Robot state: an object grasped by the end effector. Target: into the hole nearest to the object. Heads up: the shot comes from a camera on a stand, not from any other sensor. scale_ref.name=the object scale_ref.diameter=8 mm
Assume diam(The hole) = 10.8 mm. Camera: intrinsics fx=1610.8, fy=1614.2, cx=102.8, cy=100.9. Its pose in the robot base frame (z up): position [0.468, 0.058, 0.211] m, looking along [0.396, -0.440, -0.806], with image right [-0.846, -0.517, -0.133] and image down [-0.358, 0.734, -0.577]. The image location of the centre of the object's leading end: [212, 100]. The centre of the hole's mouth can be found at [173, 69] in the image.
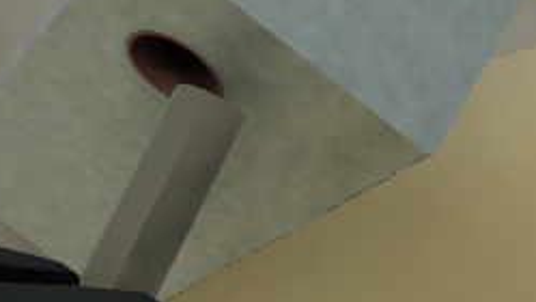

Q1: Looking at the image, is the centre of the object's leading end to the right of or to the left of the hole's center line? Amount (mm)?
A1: Right, 5.2 mm

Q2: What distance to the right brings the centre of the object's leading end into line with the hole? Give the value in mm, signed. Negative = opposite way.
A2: -5.2

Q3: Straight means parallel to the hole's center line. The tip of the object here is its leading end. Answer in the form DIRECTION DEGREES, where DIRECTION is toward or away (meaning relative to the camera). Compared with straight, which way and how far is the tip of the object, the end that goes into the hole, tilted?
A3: toward 16

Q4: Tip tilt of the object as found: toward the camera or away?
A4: As found, the tip is tilted 16° toward the camera.

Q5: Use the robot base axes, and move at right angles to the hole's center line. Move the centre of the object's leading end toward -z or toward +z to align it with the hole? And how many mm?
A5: -z, 2.2 mm

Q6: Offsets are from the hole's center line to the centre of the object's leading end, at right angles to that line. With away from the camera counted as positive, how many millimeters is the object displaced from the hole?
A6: -4.7 mm

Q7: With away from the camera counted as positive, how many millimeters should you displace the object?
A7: 4.7 mm

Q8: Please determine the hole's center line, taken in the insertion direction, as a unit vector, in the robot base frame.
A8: [0.00, -1.00, 0.00]

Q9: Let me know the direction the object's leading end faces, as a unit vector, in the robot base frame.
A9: [0.00, -0.95, 0.30]

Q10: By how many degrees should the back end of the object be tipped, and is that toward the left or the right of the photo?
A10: 7°, toward the left.

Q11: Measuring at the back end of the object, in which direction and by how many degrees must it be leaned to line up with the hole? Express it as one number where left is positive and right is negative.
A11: +7°

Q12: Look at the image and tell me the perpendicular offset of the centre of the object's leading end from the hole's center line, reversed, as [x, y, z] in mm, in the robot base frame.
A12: [6.7, 0.0, -2.2]
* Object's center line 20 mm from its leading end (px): [126, 271]
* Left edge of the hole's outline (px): [132, 41]
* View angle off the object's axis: 78°
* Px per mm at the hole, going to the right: 9.2
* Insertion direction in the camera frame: [0.52, -0.73, 0.44]
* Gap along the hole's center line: 3.1 mm
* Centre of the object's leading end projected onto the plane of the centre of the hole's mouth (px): [226, 79]
